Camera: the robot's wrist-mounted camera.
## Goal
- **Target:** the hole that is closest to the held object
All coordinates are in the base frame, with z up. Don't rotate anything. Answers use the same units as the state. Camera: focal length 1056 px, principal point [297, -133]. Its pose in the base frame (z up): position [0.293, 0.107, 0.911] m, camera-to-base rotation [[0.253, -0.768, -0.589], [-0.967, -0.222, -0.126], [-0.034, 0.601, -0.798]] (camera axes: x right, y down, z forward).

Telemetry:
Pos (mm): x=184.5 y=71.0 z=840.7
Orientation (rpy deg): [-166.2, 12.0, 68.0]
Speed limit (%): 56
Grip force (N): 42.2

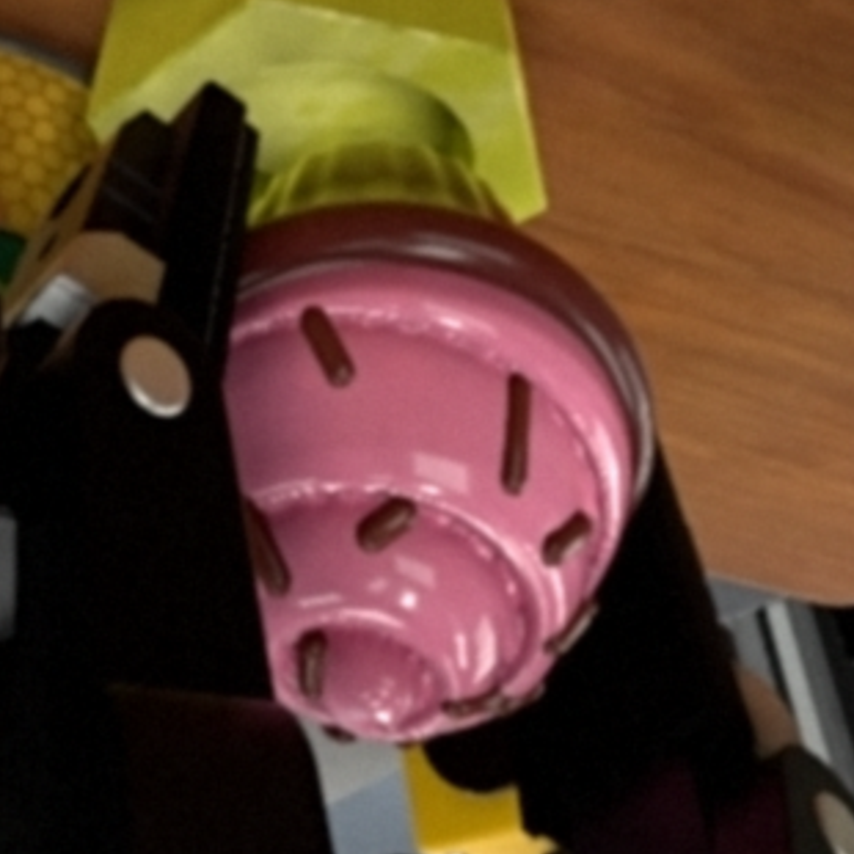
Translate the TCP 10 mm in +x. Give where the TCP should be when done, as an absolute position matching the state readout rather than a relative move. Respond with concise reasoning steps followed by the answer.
Now at x=184.5 y=71.0 z=840.7
Move by x=10.0 y=0.0 z=0.0
x: 184.5 + 10.0 = 194.5
y: 71.0 + 0.0 = 71.0
z: 840.7 + 0.0 = 840.7
=> x=194.5 y=71.0 z=840.7
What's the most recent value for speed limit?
56%
